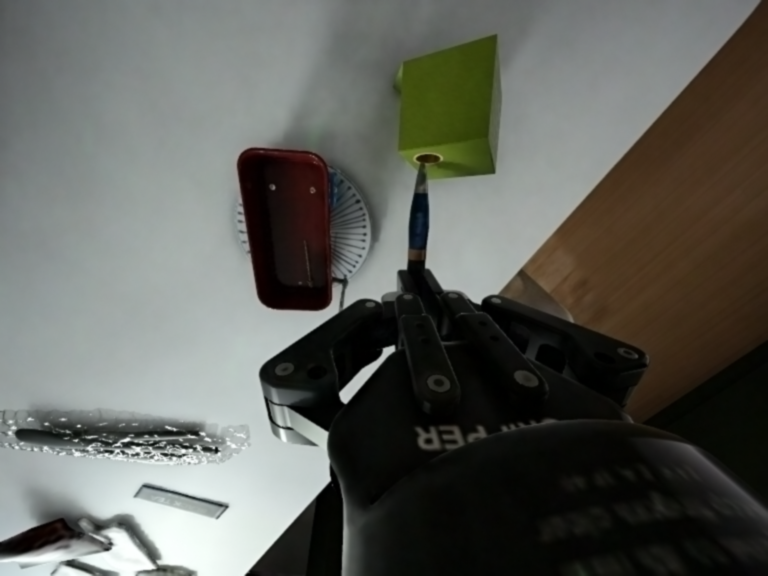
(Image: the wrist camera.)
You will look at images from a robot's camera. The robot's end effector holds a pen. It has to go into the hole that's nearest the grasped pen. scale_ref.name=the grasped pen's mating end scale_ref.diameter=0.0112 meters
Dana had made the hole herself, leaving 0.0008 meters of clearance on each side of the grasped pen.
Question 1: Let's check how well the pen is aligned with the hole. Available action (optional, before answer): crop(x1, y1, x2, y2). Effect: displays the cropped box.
crop(360, 120, 480, 240)
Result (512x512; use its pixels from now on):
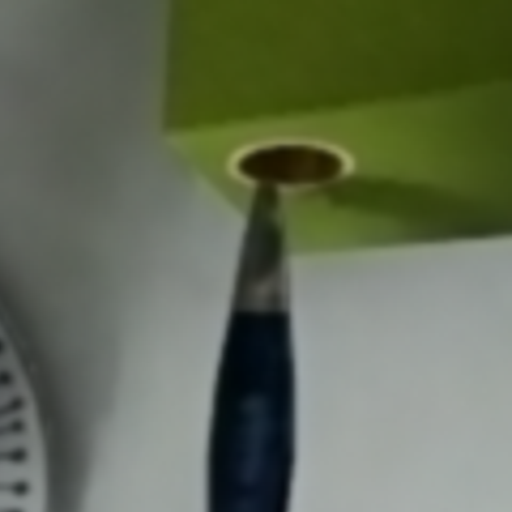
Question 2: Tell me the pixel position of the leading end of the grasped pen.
x=268, y=180
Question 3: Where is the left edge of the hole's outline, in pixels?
x=237, y=166
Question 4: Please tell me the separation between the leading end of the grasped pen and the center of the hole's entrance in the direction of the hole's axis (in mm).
1.8 mm
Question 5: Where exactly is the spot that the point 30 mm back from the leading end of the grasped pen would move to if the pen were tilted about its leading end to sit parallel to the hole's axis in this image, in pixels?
x=252, y=431
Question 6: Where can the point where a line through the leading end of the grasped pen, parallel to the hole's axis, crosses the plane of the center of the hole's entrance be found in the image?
x=269, y=164
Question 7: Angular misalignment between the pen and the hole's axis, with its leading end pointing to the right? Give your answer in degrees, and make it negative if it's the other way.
+0.2
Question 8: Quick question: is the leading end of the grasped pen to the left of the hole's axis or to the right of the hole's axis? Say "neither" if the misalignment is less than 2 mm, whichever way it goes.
Left
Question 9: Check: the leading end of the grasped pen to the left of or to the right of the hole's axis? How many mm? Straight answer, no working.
Left, 2.5 mm
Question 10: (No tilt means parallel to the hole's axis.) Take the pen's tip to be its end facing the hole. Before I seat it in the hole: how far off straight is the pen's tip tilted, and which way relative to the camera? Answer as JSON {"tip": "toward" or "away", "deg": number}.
{"tip": "toward", "deg": 15.4}
